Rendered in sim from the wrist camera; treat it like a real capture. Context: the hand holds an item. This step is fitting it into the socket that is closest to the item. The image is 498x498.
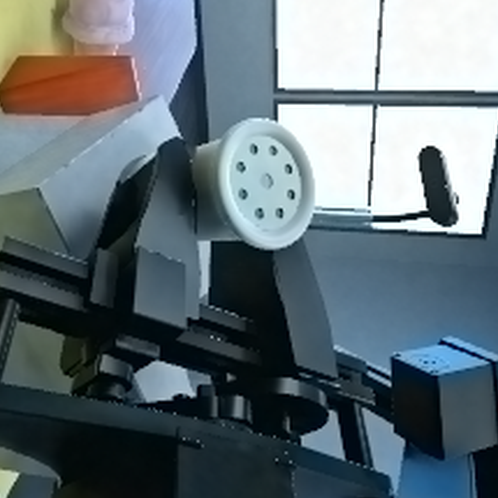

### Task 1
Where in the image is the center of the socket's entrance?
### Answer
[151, 209]

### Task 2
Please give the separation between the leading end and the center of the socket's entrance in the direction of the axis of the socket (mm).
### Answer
7.3 mm

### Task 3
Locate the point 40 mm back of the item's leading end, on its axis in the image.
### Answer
[245, 185]

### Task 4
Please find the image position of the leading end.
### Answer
[166, 200]

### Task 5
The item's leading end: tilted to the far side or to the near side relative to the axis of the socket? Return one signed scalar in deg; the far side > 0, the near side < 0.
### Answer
+19

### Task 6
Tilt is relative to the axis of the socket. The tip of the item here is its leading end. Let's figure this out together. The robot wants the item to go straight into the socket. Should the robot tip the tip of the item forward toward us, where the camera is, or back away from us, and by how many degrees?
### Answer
Forward toward us, 19 degrees.

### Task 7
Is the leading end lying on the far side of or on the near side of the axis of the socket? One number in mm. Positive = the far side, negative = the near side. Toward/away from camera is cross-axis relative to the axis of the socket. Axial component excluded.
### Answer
-0.5

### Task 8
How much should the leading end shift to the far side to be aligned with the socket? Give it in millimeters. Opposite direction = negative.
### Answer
+0.5
